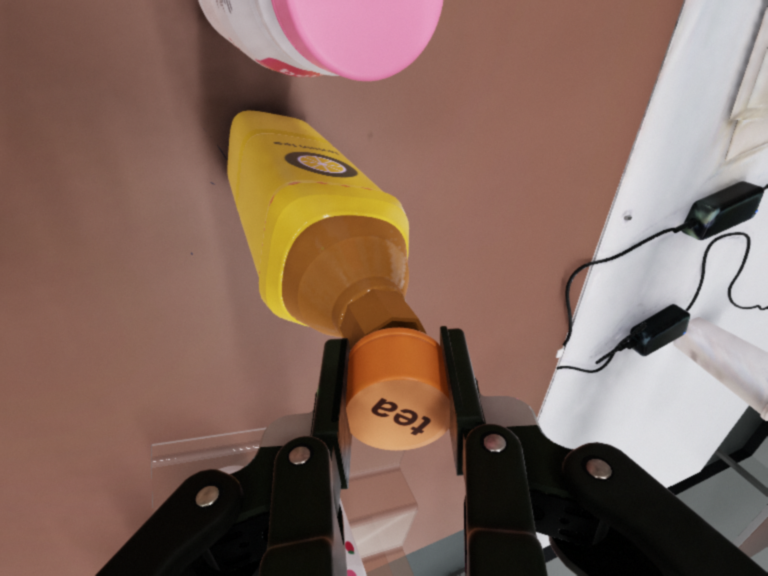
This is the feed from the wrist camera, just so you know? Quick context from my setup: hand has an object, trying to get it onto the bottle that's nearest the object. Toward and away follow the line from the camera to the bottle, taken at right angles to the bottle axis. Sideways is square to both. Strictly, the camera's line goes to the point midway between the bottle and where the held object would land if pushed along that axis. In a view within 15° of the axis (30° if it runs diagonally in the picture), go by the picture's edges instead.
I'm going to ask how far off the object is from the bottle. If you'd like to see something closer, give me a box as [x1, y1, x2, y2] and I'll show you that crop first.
[310, 270, 500, 460]
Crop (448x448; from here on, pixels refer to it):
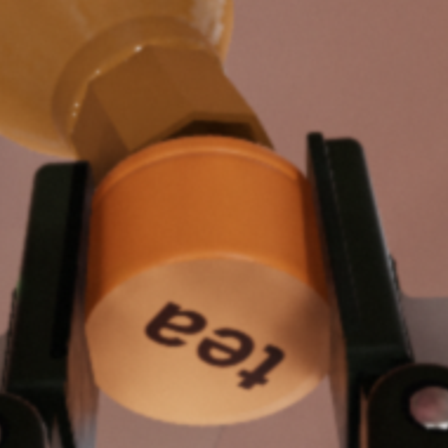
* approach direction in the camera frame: [-0.38, -0.52, 0.76]
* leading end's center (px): [203, 220]
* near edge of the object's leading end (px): [158, 138]
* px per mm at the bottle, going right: 7.2
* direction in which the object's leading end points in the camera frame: [-0.01, -0.57, 0.82]
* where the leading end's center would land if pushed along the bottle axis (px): [184, 190]
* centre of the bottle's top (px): [195, 183]
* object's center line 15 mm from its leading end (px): [207, 309]
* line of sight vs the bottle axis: 47.5°
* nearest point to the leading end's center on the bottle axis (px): [215, 214]
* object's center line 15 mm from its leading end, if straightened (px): [252, 300]
